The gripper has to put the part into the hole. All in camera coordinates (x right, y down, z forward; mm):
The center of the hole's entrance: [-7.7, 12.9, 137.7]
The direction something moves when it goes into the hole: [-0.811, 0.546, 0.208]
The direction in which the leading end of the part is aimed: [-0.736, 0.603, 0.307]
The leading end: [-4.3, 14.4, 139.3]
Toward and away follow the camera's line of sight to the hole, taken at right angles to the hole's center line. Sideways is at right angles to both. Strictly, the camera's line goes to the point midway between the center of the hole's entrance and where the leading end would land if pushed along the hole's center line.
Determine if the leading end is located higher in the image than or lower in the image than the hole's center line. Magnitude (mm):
Lower, 3.1 mm

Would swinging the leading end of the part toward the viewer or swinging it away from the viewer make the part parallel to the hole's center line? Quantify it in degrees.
Toward, 6°

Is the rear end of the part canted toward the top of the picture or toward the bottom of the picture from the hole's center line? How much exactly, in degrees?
Up, 5°
